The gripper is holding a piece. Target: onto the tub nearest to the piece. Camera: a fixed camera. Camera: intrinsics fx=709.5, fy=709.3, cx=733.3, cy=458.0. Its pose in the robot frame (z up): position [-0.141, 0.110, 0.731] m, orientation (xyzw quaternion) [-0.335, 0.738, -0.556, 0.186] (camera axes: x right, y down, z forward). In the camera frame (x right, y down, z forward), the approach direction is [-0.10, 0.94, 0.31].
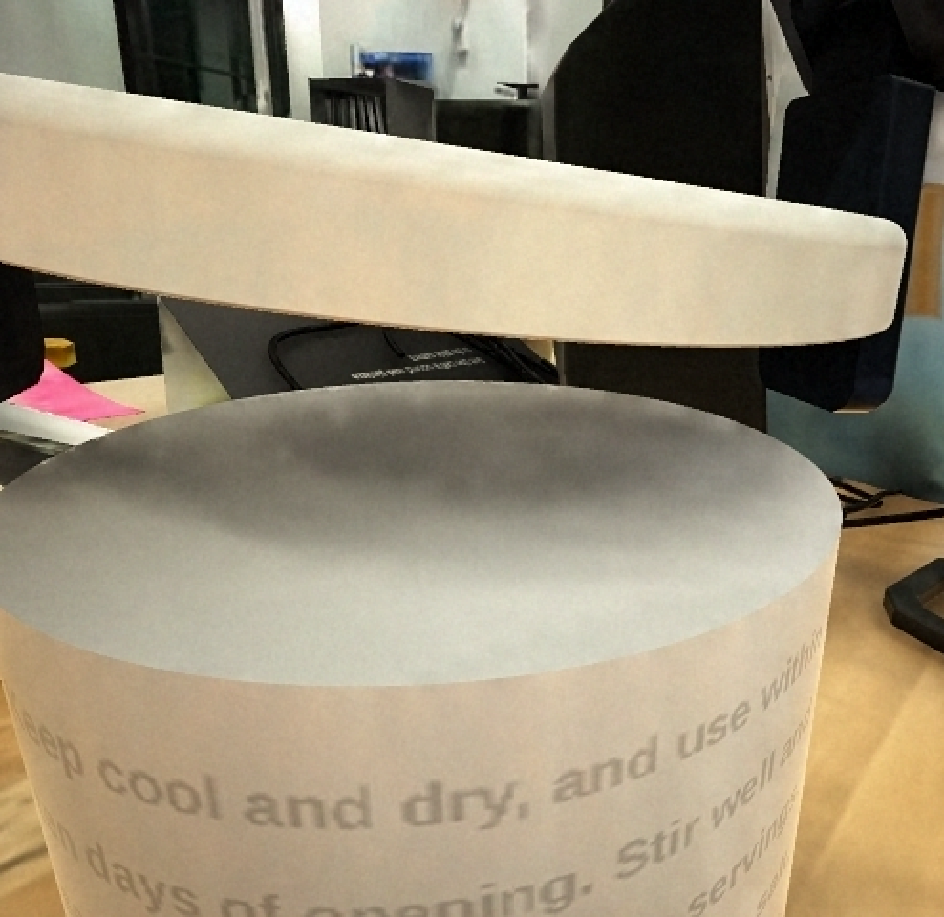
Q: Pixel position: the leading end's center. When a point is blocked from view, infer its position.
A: (497, 254)

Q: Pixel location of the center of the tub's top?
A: (484, 462)

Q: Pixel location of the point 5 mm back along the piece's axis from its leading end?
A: (499, 201)

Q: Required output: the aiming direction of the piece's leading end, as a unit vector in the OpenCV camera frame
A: [-0.15, 0.93, 0.34]

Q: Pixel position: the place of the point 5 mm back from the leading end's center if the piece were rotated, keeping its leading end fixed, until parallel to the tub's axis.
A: (496, 201)

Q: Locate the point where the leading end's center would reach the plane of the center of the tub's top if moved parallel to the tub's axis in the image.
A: (498, 447)

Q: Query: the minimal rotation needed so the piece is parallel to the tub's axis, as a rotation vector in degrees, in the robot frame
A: [-1, 3, 0]

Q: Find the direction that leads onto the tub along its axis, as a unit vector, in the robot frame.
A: [0.00, 0.00, -1.00]

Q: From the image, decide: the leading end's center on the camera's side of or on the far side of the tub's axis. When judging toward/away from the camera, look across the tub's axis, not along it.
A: Far side

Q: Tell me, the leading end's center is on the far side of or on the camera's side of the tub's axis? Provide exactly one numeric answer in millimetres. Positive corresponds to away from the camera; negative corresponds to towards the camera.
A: +4.9

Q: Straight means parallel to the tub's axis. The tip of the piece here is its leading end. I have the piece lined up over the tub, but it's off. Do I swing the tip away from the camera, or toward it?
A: Toward the camera.

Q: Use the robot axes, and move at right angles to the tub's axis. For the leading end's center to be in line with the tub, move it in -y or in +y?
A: +y
